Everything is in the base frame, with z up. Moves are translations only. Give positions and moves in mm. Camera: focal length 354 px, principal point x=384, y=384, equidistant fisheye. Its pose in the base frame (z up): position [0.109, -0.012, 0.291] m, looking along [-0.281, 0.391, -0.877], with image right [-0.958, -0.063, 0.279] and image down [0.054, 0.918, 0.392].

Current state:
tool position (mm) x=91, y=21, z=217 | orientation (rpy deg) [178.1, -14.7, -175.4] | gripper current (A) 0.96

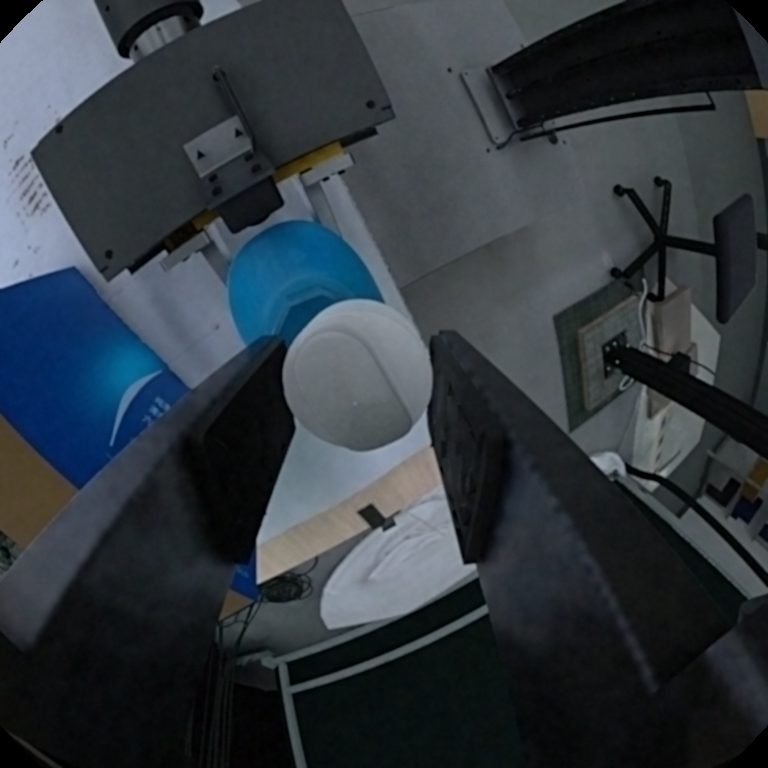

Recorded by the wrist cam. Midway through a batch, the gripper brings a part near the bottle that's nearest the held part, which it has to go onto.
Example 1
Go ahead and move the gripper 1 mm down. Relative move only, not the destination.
x=0, y=0, z=-1
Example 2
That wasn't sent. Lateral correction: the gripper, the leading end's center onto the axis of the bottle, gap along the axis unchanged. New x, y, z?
x=100, y=18, z=217
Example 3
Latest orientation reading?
[178.1, -14.7, -175.4]
